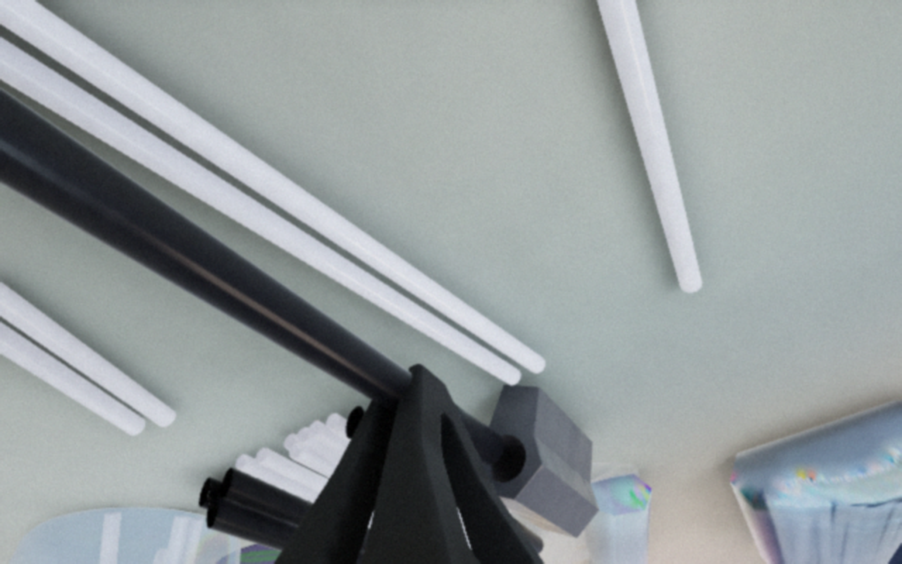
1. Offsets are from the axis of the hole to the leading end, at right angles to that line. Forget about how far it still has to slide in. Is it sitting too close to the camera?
No
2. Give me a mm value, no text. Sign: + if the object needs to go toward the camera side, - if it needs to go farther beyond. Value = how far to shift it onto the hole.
6.1
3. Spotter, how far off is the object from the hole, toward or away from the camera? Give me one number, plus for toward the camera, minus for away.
-6.1 mm
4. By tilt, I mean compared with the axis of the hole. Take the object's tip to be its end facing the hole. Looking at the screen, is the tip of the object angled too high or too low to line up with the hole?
Too high
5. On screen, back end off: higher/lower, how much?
Lower, 1.7°
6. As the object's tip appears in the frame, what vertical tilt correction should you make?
Tip tilted down
